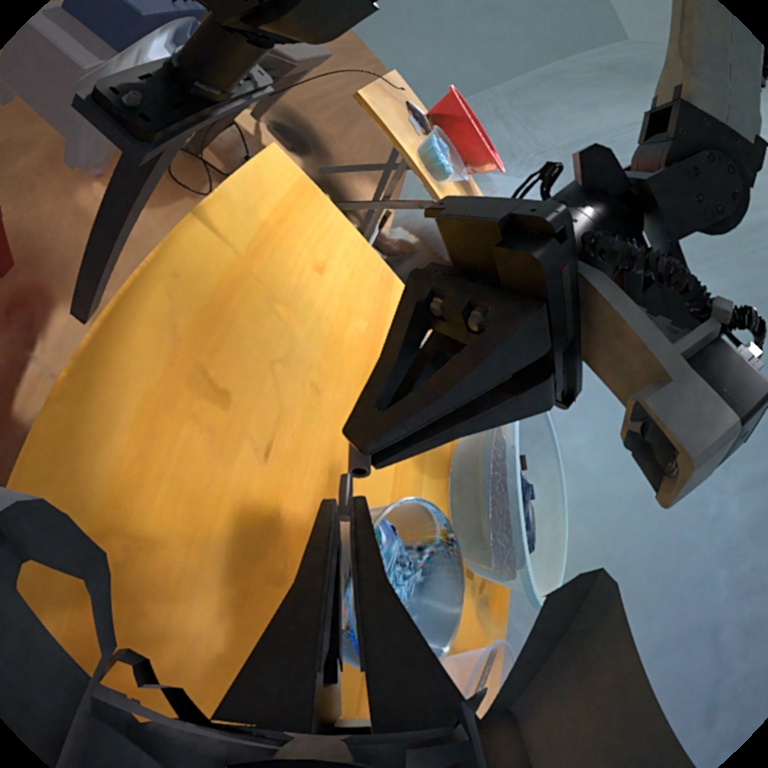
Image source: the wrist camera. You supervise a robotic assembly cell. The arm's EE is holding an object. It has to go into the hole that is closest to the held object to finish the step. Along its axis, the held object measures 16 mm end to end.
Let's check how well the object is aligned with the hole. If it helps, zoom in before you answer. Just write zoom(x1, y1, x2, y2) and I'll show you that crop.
zoom(290, 440, 390, 540)
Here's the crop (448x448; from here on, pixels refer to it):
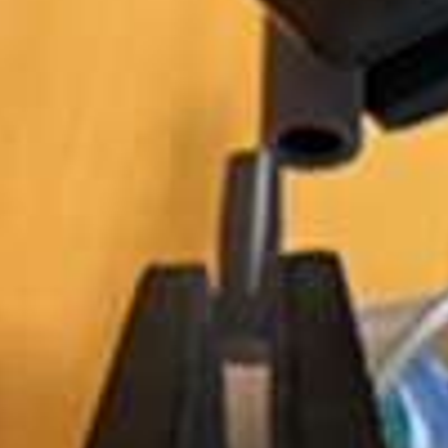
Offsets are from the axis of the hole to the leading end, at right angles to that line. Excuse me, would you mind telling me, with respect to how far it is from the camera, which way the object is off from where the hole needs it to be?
Too near the camera
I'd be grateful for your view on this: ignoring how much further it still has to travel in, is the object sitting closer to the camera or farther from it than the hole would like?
closer
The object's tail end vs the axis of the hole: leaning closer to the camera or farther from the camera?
farther
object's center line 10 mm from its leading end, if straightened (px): (247, 275)
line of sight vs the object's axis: 63°
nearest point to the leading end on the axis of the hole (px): (310, 180)
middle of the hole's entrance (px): (311, 146)
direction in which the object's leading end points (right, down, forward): [-0.01, -0.74, 0.67]
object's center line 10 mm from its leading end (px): (247, 279)
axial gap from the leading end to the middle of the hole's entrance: 3.2 mm
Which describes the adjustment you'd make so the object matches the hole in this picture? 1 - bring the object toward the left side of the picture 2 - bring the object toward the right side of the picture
2
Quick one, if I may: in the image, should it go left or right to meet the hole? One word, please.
right
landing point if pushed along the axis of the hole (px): (255, 128)
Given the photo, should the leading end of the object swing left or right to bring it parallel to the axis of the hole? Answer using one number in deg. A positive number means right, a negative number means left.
0
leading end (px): (253, 162)
